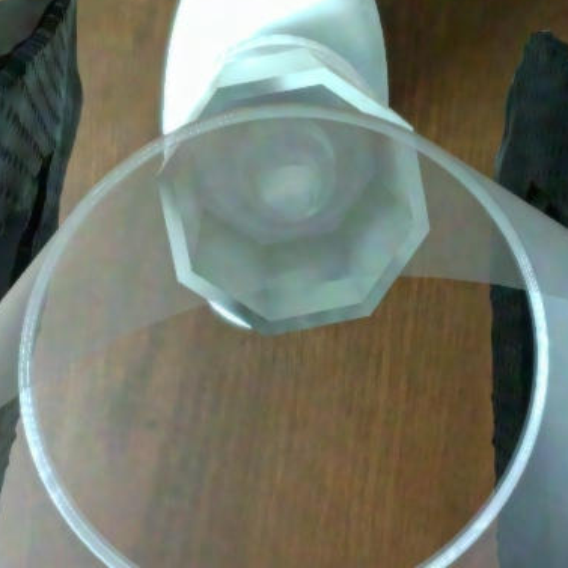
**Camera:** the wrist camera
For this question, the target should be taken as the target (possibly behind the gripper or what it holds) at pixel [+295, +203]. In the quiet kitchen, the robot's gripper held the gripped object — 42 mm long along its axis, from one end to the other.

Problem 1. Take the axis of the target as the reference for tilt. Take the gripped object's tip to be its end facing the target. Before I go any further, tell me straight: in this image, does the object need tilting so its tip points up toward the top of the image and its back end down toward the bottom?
Yes
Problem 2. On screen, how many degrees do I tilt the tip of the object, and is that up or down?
3°, up
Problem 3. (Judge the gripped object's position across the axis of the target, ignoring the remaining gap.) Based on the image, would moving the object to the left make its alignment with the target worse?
Yes
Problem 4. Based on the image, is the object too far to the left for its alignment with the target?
Yes
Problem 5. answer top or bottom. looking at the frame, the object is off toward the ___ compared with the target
bottom
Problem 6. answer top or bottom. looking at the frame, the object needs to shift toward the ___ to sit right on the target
top
